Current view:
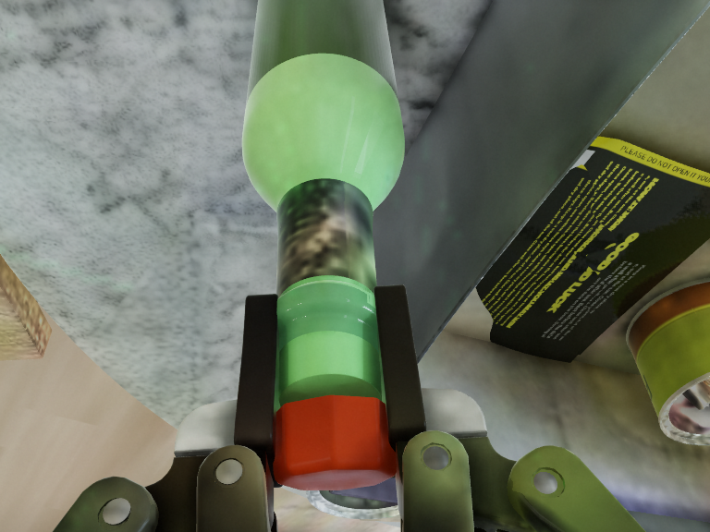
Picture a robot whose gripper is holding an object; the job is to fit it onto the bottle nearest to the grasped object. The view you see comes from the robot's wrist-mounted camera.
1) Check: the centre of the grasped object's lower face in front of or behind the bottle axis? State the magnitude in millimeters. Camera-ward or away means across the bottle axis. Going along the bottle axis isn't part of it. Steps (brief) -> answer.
Leading end at [332, 412], bottle at [330, 403]
Gap along the axis ≈ 3.7 mm
Pushed straight on, it lands at [332, 397]
Its miss has a component of 6.4 px toward the viewer
Scale that way ≈ 2.64 px/mm
Offset = 6.4 / 2.64 = 2.4 mm
Answer: 2.4 mm in front
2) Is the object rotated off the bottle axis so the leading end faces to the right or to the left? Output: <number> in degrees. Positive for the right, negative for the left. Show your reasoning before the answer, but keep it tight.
Leading end at [332, 412]
10 mm back along its center line: [335, 462]
If it were straight, that would be at [333, 457]
The difference has a component of 1.5 px to the right
At about 5.14 px/mm, that's 1.5 / 5.14 = 0.3 mm
Its rear end leans asin(0.3 / 10) = 2° that way, so its leading end points to the left
Answer: -2
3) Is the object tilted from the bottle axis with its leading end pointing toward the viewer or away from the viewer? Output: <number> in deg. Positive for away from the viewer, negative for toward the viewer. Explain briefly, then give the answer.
Leading end at [332, 412]
10 mm back along its center line: [335, 462]
If it were straight, that would be at [333, 457]
The difference has a component of 6.8 px away from the viewer
At about 2.5 px/mm, that's 6.8 / 2.5 = 2.7 mm
Its rear end leans asin(2.7 / 10) = 16° that way, so its leading end points toward the viewer
Answer: -16
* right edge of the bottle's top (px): [382, 402]
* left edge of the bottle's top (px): [277, 405]
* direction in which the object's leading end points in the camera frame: [-0.07, -0.88, 0.47]
